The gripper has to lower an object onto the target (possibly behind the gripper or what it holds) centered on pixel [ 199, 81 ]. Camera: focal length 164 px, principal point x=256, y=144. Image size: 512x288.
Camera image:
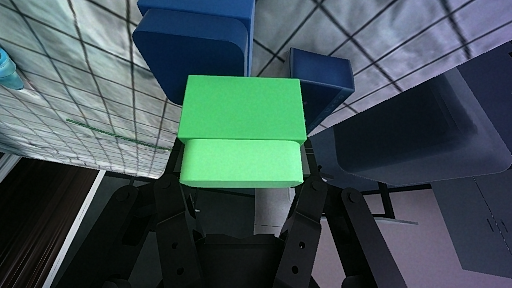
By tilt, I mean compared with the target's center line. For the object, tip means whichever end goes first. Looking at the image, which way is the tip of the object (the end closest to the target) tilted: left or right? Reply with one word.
left
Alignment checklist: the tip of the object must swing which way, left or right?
right
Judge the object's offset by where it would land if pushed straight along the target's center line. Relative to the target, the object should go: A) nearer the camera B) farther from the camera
A
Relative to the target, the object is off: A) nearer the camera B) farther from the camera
B
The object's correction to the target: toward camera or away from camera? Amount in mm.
Toward camera, 6.9 mm.
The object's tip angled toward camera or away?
toward
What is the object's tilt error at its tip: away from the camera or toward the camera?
The tip is off by 2.7° toward the camera.
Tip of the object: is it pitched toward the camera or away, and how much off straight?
Toward, 2.7°
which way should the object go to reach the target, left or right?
left
